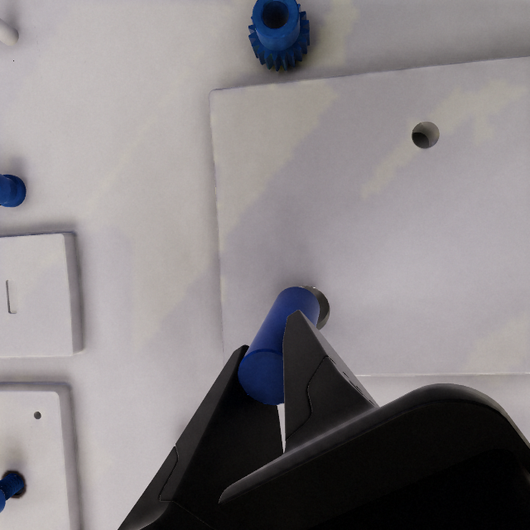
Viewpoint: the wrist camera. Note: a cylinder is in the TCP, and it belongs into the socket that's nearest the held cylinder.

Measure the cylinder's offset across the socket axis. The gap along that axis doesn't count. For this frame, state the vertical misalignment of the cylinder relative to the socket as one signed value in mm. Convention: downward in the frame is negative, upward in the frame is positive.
+1 mm
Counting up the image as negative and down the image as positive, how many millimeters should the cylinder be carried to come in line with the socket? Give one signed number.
+1 mm
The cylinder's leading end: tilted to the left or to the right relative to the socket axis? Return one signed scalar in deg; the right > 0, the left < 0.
4.5
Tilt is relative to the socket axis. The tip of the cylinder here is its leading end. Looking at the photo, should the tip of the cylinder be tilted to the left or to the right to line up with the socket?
To the left.
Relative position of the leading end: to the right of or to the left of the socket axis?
Left
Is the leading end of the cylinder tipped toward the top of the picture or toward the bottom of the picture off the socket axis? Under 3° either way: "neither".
Up
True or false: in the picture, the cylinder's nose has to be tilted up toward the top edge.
False
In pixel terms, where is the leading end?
(297, 307)
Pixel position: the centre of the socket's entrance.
(305, 310)
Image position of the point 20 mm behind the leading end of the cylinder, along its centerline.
(288, 330)
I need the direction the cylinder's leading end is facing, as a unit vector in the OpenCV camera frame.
[0.22, -0.26, 0.94]
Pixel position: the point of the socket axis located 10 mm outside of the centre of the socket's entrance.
(304, 315)
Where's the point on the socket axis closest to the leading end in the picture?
(305, 311)
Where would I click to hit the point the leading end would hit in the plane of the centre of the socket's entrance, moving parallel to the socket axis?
(297, 306)
